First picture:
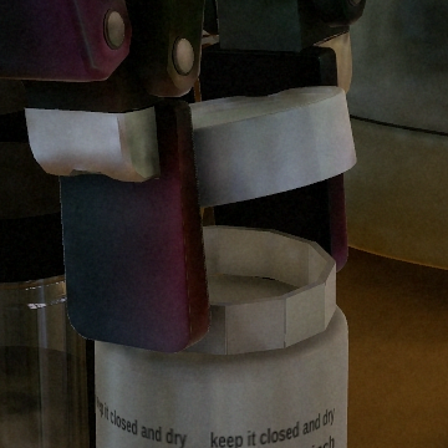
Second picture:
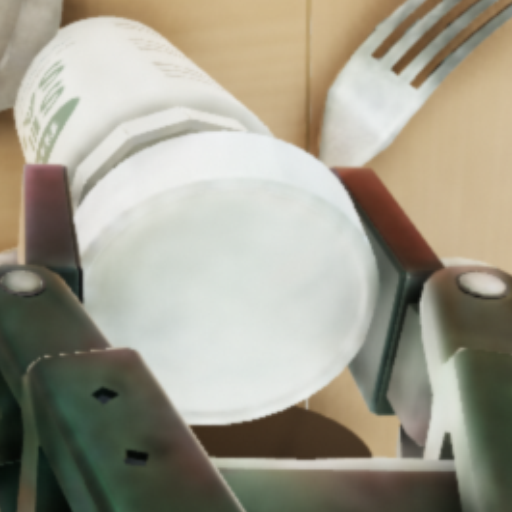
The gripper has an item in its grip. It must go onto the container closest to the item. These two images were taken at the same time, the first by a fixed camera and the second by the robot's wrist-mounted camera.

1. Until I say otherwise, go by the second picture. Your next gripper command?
Tilt the item's back end 5° to the right and 14° toward the top of the picture, pivoting on its leading end. Move the item 0.8 mm toward the bottom of the picture. Then push it straight on.
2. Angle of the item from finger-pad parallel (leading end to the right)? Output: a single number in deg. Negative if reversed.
0
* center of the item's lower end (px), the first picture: (225, 186)
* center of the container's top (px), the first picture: (221, 264)
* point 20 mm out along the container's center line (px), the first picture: (221, 143)
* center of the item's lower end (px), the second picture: (209, 260)
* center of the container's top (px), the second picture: (186, 235)
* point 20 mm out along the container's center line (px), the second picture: (220, 283)
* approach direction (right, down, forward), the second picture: [-0.08, -0.36, 0.93]
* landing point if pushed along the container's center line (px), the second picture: (187, 229)
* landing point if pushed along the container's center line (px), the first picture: (225, 265)
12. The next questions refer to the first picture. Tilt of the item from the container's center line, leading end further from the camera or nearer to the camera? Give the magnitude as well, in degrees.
nearer, 11°
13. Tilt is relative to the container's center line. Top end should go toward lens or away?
toward
